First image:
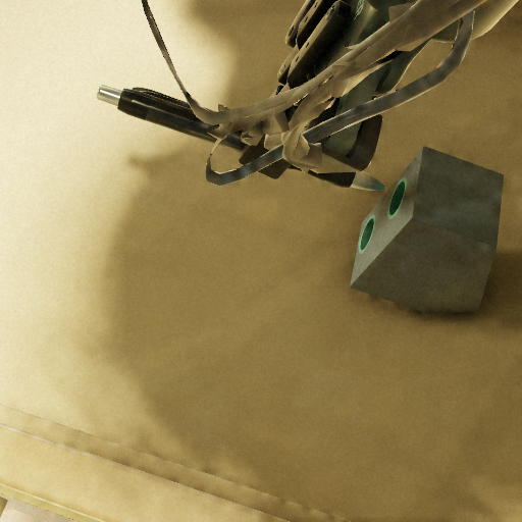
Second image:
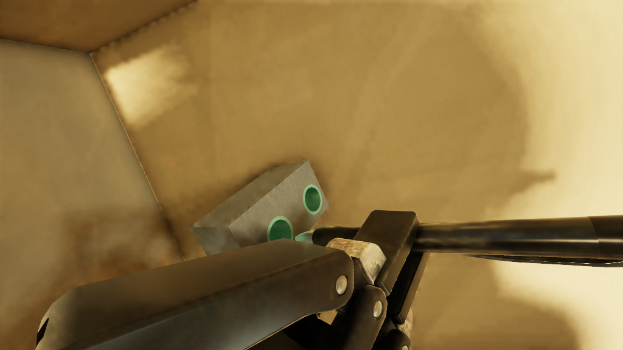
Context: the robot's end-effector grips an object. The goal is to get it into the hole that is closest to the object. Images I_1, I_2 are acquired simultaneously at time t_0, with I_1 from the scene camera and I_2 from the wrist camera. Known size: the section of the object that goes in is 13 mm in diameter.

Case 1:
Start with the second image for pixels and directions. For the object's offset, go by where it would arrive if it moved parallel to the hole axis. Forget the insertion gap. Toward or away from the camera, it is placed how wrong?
Too far away from the camera
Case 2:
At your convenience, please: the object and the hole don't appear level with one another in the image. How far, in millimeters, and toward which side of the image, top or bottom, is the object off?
Toward the bottom, 2.3 mm
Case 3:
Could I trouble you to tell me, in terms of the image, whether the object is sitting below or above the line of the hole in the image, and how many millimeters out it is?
Below, 2.3 mm
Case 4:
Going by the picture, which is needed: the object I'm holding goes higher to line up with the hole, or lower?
higher
